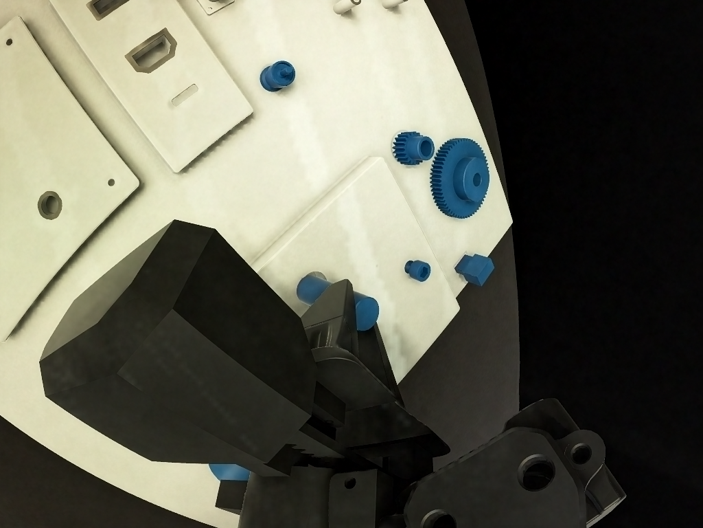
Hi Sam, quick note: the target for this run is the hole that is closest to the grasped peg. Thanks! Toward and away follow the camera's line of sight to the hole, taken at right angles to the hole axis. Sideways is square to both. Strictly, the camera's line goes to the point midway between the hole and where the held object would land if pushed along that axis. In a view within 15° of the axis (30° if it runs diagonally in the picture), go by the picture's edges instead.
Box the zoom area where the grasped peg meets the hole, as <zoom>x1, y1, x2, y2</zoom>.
<zoom>260, 230, 380, 350</zoom>
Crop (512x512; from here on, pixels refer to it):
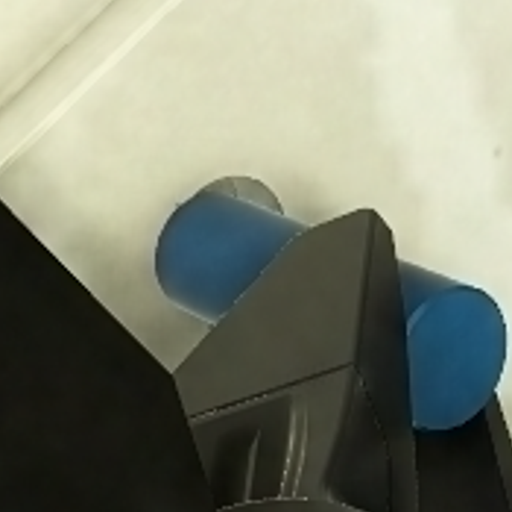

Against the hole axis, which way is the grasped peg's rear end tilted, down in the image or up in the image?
up

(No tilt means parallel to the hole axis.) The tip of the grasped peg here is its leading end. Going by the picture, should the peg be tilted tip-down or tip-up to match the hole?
tip-up

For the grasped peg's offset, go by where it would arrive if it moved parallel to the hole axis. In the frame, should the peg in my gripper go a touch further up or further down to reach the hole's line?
up

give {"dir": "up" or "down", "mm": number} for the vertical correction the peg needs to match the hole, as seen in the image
{"dir": "up", "mm": 3.2}

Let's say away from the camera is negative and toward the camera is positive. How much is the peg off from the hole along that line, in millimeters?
+4.9 mm

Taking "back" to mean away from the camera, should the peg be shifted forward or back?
back

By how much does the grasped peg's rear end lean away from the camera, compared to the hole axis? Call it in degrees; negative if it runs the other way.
1

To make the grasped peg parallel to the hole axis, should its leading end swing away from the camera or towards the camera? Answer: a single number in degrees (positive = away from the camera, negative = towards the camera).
1

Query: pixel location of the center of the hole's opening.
x=230, y=237

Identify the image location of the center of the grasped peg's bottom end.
x=207, y=251

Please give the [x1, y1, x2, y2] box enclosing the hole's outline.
[173, 177, 284, 298]

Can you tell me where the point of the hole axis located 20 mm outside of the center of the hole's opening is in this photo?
x=307, y=285

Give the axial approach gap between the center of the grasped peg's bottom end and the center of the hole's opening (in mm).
4.5 mm

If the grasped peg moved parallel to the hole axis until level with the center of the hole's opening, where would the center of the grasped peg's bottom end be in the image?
x=191, y=241
